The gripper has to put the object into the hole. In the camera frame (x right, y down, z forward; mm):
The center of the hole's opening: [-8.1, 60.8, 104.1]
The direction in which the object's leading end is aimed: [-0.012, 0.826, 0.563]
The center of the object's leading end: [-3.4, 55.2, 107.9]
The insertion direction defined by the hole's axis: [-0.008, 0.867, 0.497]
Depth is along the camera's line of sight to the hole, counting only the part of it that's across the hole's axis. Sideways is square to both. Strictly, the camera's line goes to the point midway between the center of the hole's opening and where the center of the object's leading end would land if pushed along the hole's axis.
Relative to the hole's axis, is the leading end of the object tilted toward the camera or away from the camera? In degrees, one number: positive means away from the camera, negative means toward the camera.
4
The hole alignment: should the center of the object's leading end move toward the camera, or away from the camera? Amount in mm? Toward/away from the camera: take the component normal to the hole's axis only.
5.7 mm toward
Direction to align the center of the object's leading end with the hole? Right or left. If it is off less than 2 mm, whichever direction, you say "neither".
Left
